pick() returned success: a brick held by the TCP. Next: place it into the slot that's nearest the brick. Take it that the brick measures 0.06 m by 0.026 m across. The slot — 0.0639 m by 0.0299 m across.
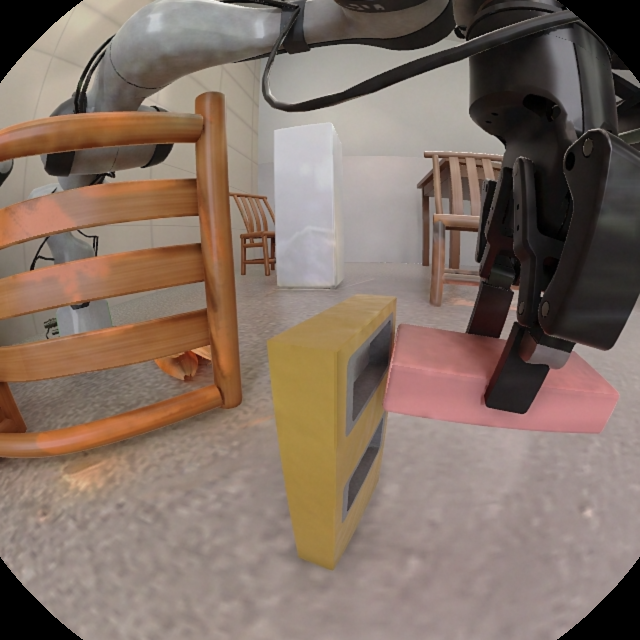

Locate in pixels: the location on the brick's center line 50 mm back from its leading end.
(480, 374)
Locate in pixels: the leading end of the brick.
(391, 360)
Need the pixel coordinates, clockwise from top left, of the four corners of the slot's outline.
(390, 318), (388, 365), (352, 424), (354, 361)
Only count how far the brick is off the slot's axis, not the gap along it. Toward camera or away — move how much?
11.2 mm toward the camera.
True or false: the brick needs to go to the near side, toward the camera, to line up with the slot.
True
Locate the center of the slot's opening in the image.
(375, 363)
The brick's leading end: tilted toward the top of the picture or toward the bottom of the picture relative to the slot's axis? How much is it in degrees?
up, 1.3°
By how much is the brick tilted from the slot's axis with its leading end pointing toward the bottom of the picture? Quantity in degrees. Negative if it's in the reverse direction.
-1.3
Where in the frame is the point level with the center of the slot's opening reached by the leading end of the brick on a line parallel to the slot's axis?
(380, 359)
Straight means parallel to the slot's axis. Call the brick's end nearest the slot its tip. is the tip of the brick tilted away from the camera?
no
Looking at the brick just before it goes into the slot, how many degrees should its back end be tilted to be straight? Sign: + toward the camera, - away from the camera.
+9.2°
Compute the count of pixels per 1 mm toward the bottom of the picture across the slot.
2.0
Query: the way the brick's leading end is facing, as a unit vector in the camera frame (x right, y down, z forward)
[-0.94, -0.15, 0.29]
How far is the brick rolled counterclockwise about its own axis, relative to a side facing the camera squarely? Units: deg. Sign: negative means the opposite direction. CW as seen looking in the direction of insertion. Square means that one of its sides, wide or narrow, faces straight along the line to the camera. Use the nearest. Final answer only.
25.4
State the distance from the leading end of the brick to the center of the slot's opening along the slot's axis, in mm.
6.0 mm
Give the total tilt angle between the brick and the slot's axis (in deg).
9.3°
